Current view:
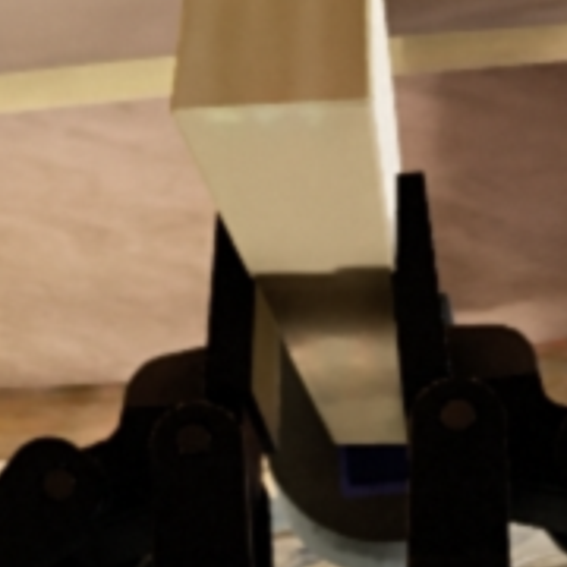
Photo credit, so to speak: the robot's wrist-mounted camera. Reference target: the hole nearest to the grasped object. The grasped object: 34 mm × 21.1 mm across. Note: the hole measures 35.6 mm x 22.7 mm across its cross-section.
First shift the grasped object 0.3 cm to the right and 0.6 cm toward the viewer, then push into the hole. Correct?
Not yet. Swing the grasped object's tail end 4° to the right and 8° away from the viewer, pivoting on its leading end. Turn it 5° anticlockwise, as seen from its tail end. Then make that move, and push it straight in.
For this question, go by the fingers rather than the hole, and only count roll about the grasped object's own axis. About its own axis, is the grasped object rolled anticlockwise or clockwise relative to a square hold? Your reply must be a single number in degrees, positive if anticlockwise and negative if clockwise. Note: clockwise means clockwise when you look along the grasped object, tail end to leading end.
-4
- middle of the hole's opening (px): [384, 422]
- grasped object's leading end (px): [375, 382]
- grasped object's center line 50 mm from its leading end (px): [360, 321]
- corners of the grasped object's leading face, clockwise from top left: [336, 323], [413, 321], [415, 443], [334, 444]
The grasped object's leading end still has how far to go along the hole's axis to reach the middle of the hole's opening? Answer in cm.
Hard to tell from this far: about 0 to 2.1 cm. A closer look would help.
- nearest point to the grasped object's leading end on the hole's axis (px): [385, 401]
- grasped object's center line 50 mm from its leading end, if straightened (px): [376, 293]
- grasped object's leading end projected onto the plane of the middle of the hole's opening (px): [374, 403]
